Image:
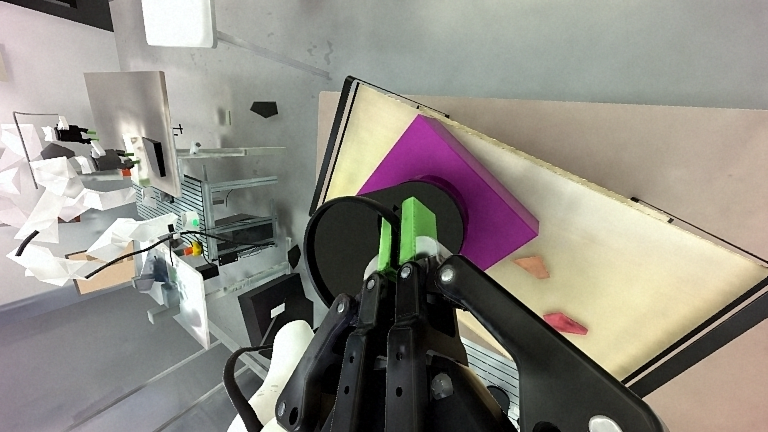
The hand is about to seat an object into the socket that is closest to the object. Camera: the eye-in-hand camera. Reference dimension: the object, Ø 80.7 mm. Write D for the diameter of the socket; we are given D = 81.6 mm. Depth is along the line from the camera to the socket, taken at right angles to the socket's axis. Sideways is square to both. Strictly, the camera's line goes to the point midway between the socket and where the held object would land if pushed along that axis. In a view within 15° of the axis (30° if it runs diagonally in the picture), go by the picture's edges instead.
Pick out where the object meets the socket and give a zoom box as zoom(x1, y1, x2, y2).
zoom(300, 100, 550, 350)
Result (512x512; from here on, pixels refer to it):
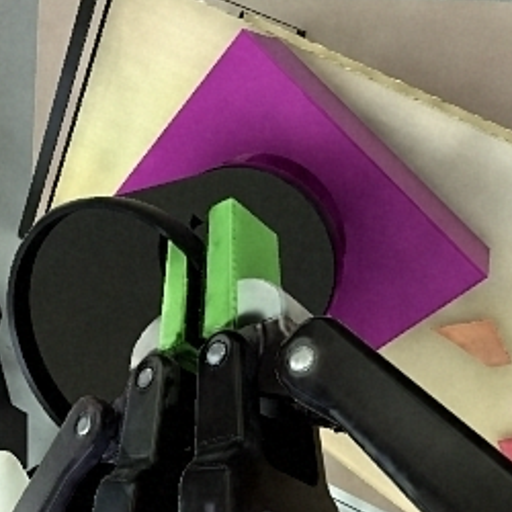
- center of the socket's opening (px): [259, 238]
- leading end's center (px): [247, 256]
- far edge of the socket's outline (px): [197, 273]
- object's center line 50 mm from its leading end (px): [191, 290]
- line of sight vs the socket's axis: 25 degrees
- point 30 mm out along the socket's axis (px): [232, 252]
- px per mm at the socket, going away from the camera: 1.9
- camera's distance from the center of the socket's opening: 25.5 cm
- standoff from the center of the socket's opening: 29.8 mm
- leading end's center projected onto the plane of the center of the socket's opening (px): [272, 241]

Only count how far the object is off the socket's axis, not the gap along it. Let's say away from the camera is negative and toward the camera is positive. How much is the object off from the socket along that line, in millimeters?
+5.5 mm
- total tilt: 1 degree
